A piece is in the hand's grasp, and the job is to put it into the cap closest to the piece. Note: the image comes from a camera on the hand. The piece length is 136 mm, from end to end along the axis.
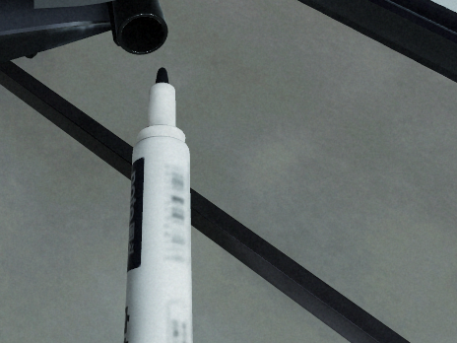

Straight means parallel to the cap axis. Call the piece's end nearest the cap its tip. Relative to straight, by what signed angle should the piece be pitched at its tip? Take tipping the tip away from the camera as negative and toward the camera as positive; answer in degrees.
-8°
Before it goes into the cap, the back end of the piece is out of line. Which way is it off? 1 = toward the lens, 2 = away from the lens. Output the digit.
2
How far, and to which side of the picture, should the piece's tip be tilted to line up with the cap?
12° to the left
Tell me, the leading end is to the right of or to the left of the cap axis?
right
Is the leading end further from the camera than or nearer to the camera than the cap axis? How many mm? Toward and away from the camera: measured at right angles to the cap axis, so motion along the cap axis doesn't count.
further, 9.7 mm
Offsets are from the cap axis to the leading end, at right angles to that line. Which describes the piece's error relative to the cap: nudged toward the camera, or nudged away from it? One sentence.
It's nudged away from the camera.
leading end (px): [162, 68]
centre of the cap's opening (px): [142, 35]
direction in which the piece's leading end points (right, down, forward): [0.02, -0.89, 0.46]
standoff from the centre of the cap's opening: 4.1 mm
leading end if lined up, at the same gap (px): [145, 45]
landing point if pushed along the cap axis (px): [160, 58]
